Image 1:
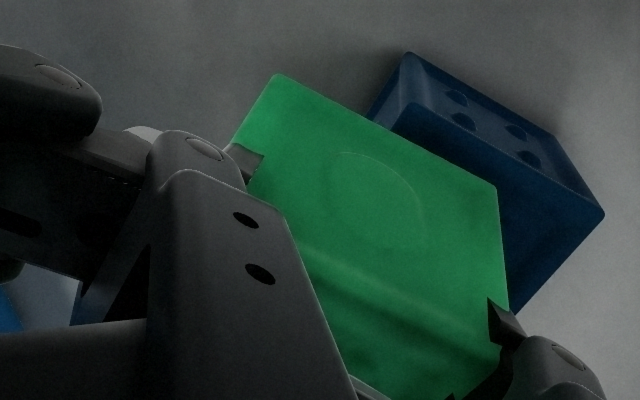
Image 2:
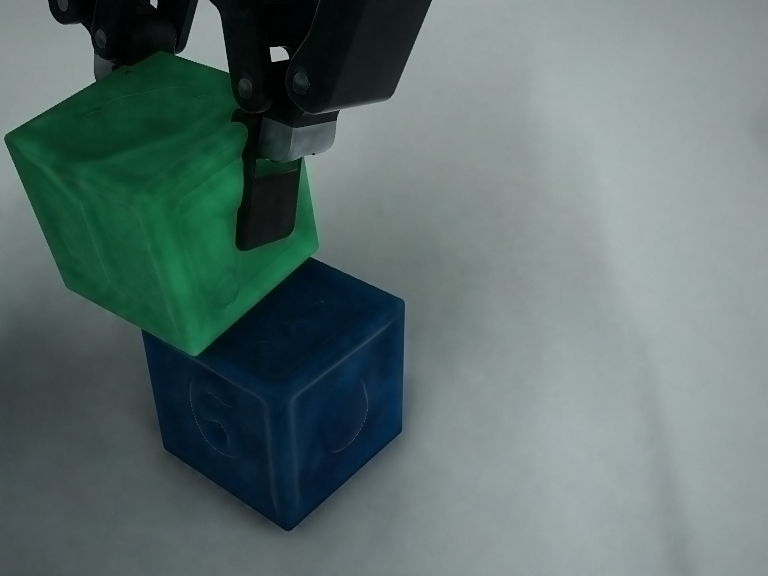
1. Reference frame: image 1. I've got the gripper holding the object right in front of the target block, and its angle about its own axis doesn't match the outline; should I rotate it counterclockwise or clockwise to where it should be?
Rotate it 2° clockwise.
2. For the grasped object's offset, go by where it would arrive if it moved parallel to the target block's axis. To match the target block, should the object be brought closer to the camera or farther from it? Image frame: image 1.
Farther
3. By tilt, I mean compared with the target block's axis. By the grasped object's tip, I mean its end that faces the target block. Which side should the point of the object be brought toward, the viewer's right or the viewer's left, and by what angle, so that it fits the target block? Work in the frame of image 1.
The viewer's left, 4°
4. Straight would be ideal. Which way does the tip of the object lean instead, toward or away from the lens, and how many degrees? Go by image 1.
Toward the lens, 7°
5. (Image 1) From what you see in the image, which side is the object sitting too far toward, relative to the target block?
The left
